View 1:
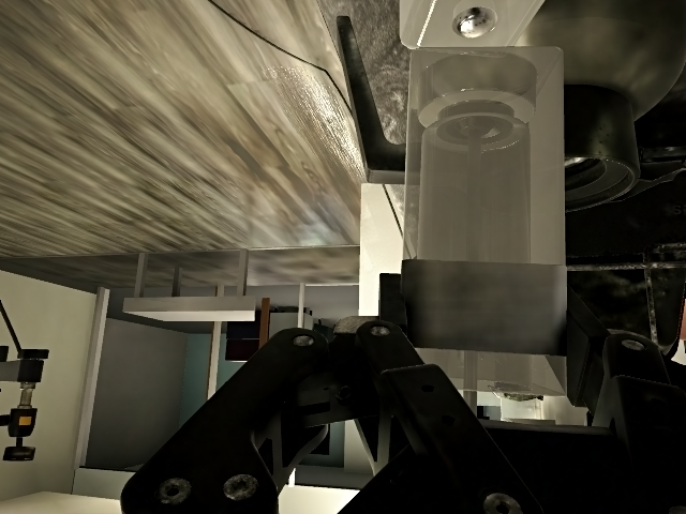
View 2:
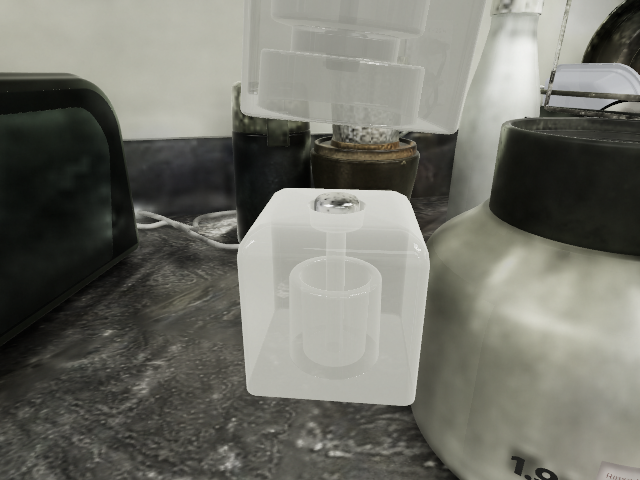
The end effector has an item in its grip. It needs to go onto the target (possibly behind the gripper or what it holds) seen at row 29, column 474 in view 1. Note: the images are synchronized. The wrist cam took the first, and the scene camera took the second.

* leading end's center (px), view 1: x=475, y=82
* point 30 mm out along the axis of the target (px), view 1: x=478, y=102
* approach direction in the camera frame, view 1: [0.03, -0.97, 0.25]
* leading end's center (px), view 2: x=336, y=111
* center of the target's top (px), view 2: x=337, y=194
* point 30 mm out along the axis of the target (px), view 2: x=339, y=79
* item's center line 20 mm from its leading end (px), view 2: x=347, y=25
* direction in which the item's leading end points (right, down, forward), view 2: [-0.11, 0.91, 0.40]
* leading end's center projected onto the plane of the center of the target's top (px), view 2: x=335, y=195
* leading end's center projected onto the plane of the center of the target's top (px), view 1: x=473, y=28
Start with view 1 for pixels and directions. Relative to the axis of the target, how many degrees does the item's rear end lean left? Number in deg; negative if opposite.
+3
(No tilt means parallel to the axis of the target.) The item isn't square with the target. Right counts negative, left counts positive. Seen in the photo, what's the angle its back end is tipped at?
3°
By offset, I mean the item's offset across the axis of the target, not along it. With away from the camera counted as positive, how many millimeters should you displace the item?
1 mm
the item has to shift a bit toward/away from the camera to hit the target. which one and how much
away, 1 mm
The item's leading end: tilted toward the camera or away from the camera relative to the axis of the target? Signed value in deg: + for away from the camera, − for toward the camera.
-5
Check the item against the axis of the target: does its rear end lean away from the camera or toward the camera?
away
